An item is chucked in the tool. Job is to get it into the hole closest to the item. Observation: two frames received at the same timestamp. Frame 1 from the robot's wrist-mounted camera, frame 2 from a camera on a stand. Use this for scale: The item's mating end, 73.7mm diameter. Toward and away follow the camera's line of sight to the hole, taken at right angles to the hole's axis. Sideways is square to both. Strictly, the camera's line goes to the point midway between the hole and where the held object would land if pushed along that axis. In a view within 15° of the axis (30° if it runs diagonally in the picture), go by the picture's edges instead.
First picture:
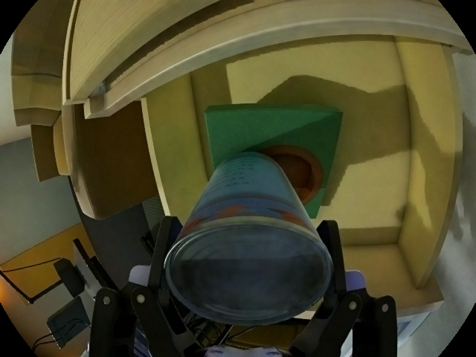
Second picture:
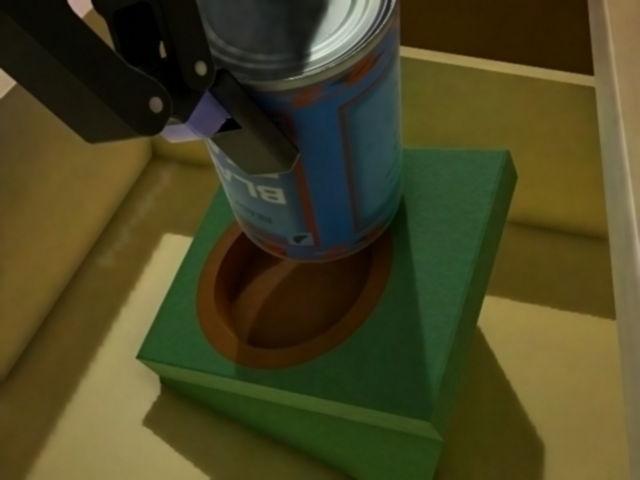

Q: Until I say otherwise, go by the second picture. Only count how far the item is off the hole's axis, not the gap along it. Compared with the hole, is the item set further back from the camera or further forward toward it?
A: Further back

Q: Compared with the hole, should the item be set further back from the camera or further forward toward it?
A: Further forward

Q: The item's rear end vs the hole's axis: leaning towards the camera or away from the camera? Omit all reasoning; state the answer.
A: towards

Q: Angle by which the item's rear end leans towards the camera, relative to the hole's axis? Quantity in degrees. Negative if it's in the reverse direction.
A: 15

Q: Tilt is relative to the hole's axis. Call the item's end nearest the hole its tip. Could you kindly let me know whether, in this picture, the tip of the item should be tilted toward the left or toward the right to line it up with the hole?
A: The tip should be tilted toward the right.

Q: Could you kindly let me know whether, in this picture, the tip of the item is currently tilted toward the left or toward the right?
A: The tip is tilted toward the left.
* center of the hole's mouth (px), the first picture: [281, 184]
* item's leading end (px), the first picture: [249, 189]
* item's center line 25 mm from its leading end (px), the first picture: [249, 201]
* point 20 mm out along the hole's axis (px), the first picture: [283, 197]
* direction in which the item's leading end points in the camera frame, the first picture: [0.06, -0.33, 0.94]
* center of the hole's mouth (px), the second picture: [290, 269]
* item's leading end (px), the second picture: [316, 187]
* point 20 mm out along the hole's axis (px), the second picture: [270, 245]
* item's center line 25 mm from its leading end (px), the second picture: [309, 153]
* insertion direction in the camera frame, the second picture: [0.39, 0.54, 0.75]
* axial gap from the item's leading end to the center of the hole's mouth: 15.4 mm
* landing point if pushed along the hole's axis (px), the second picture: [329, 207]
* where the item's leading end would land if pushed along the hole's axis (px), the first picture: [249, 179]

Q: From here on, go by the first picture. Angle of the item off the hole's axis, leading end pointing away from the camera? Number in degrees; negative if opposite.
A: 18

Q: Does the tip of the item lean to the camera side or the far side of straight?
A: It leans to the far side, by 18°.

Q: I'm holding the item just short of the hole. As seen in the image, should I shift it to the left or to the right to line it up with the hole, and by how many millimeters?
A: To the right, 32.3 mm
